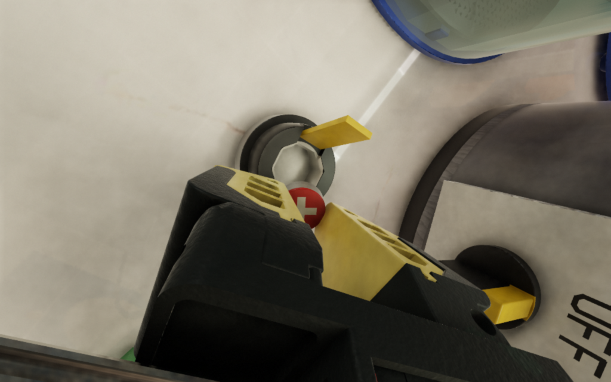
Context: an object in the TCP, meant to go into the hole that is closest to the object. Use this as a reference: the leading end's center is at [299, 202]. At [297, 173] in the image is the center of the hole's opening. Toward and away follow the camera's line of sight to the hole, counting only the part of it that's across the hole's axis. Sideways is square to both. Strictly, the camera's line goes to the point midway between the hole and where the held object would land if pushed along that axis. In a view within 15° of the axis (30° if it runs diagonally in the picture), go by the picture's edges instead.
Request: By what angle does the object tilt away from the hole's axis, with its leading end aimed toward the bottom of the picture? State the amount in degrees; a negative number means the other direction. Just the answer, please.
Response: -20
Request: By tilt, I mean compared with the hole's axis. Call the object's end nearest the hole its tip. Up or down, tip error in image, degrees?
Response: Up 20°
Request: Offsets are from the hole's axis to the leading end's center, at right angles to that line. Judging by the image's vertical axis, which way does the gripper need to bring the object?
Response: Up
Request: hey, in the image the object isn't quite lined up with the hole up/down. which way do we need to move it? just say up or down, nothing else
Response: up
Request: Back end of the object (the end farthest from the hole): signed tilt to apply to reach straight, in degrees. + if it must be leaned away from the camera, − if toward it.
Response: 12°
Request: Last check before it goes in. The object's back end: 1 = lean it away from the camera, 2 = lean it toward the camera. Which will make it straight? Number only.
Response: 1
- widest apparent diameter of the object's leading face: 47 px
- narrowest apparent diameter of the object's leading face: 41 px
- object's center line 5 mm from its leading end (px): [300, 207]
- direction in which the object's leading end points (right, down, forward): [-0.06, -0.44, 0.90]
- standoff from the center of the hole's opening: 8.3 mm
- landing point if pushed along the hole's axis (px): [293, 197]
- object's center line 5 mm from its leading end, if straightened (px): [304, 205]
